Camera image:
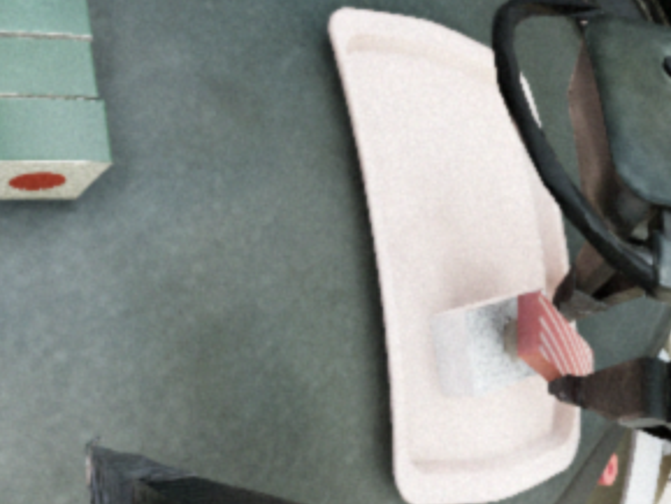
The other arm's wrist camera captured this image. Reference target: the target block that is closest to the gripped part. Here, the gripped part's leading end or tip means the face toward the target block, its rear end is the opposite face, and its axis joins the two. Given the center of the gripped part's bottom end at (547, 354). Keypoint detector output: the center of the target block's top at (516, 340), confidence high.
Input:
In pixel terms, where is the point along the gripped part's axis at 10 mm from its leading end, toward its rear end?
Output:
(566, 353)
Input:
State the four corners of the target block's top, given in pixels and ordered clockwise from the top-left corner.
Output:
(463, 311), (547, 287), (560, 366), (477, 401)
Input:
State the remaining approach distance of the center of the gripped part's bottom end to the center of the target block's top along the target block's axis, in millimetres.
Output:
15.1 mm
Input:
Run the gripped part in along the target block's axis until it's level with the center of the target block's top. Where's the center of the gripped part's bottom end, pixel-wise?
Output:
(521, 355)
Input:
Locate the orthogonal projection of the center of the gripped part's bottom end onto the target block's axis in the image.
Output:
(542, 339)
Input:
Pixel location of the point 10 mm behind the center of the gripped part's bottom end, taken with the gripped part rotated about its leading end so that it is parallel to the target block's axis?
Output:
(564, 353)
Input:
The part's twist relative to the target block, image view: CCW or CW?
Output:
CW
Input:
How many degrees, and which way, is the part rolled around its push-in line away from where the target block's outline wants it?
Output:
27° clockwise.
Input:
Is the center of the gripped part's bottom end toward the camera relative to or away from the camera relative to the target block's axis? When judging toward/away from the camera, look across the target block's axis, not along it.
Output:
away
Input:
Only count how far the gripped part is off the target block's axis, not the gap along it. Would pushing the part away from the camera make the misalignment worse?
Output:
Yes
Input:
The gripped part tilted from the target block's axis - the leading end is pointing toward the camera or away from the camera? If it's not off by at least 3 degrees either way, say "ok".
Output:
toward
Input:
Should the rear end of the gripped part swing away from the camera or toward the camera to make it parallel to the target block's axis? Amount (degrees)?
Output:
toward, 14 degrees
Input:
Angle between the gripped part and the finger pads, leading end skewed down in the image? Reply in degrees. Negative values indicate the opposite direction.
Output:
0
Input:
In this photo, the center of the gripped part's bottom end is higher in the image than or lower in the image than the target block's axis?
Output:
lower
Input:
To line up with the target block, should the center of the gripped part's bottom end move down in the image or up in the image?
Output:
up
